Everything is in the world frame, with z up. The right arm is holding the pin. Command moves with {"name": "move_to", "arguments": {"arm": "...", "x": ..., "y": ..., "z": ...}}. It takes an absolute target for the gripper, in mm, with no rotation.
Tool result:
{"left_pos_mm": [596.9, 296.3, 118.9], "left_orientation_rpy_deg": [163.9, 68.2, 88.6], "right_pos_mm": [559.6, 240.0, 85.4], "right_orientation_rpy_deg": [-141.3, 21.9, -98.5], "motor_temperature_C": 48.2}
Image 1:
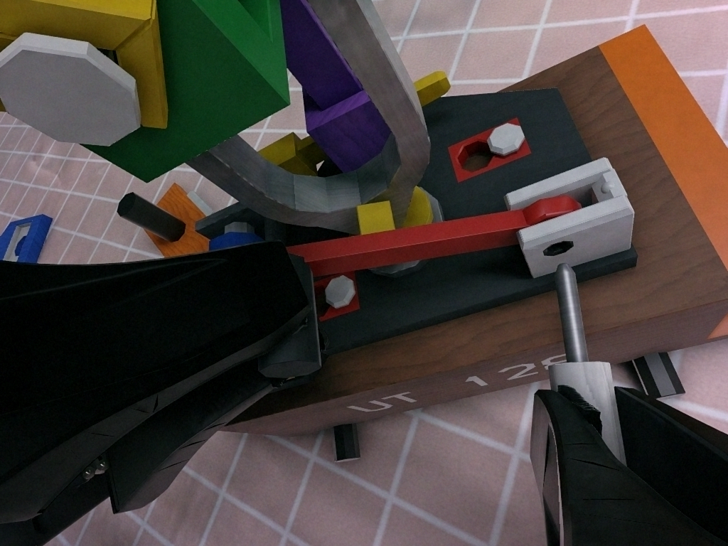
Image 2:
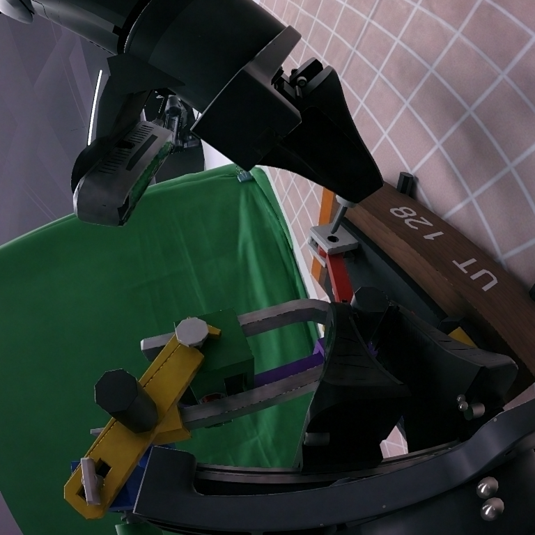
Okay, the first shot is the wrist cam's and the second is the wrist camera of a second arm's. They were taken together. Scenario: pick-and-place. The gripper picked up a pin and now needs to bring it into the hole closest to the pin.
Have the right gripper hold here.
{"name": "move_to", "arguments": {"arm": "right", "x": 559.6, "y": 240.0, "z": 85.4}}
